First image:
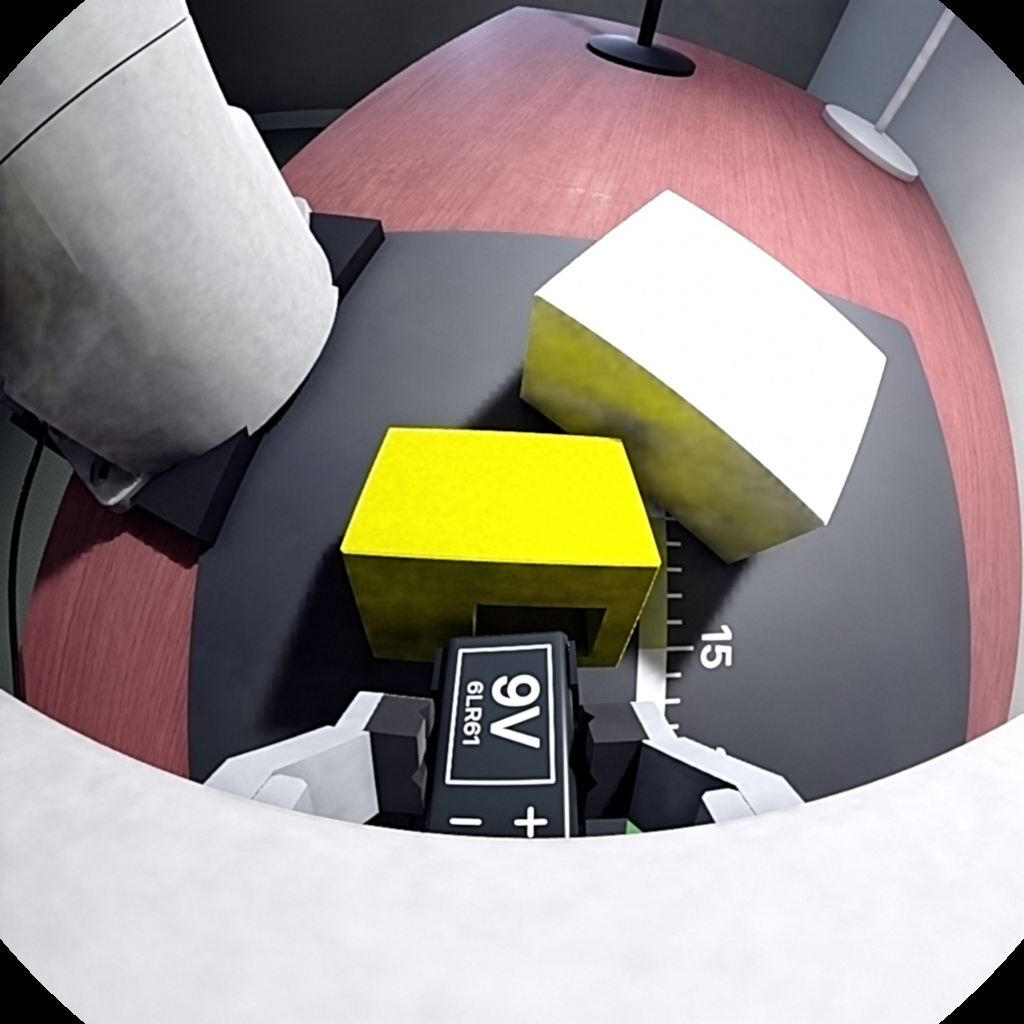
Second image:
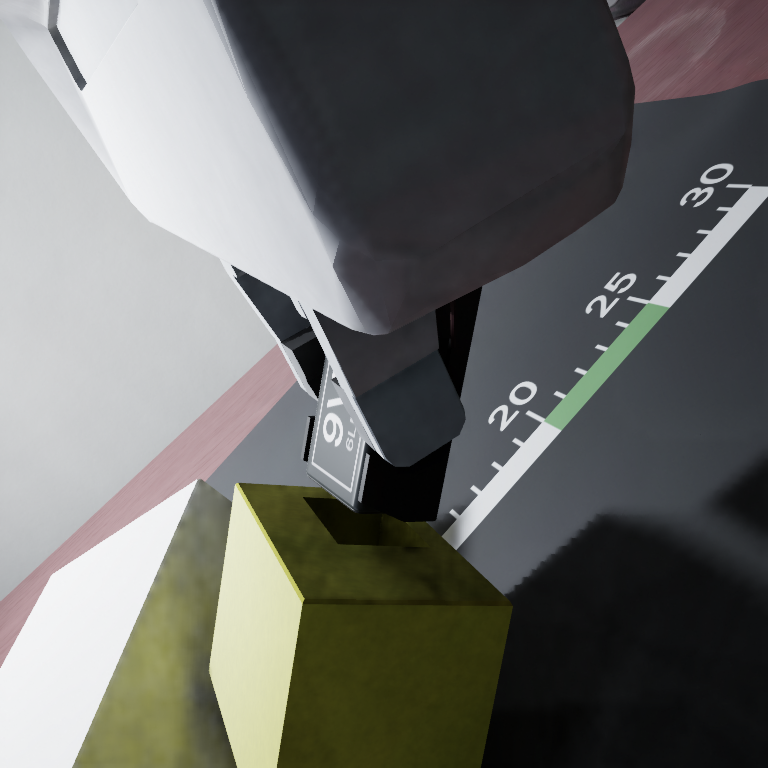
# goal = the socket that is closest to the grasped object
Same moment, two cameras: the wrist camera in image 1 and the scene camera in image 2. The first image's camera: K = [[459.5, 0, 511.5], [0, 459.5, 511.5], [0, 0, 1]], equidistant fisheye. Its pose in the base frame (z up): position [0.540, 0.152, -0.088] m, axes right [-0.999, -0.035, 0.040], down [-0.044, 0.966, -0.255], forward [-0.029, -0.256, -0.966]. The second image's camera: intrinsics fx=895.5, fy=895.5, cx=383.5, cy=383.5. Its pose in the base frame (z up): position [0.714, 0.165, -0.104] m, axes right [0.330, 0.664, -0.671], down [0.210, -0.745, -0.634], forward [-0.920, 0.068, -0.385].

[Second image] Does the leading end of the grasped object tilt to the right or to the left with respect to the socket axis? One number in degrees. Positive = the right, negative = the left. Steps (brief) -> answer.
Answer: Leading end at [365, 498]
10 mm back along its center line: [373, 455]
If it were straight, that would be at [373, 455]
The difference has a component of 0.6 px to the right
At about 4.56 px/mm, that's 0.6 / 4.56 = 0.1 mm
Its rear end leans asin(0.1 / 10) = 1° that way, so its leading end points to the left
=> -1
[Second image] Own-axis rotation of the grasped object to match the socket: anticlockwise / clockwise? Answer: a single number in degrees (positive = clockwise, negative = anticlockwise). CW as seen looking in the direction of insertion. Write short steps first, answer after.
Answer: Across its leading end, its midline runs from [328, 499] to [402, 498]
Matched to the socket, that would run from [324, 496] to [405, 501]
So it's rolled about 11° anticlockwise
=> 11
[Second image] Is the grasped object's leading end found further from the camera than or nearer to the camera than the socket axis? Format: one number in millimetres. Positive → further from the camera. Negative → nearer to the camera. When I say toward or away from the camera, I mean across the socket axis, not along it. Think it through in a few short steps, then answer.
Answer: The second image: leading end at [365, 498], socket at [363, 520]
The first image: leading end at [511, 652], socket at [536, 633]
Let g be the gap along the axis, d the offset away from the second image's camera, and s the offset to the right in the second image
s ≈ -0.3 mm
In the second image it looks 4.8 mm out along the axis: 0.95 g + 0.31 d = 4.8
In the first image it looks -5.6 mm across the axis (right is positive): 0.89 d - 0.46 s = -5.6
Solving: g = 7.2 mm, d = -6.4 mm
=> -6.4
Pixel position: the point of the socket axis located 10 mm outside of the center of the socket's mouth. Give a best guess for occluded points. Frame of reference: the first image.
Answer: [537, 668]
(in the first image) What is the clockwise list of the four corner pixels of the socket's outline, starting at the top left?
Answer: [472, 604], [606, 607], [589, 657], [473, 654]
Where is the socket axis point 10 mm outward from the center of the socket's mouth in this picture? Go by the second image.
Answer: [370, 479]
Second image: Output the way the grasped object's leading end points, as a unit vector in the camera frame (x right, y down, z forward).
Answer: [-0.18, 0.97, 0.18]
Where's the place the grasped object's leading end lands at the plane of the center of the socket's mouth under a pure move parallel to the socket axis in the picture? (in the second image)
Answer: [360, 529]
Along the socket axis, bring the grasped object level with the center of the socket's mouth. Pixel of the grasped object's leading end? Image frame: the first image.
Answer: [512, 626]
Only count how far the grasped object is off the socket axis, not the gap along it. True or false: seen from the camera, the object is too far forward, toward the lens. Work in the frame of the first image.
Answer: True
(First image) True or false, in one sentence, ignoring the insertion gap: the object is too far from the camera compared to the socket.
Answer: False, it is not too far from the camera.
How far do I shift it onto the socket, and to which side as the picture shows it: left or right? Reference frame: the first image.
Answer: 5.7 mm to the right
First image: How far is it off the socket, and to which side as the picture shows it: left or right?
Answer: 5.7 mm to the left
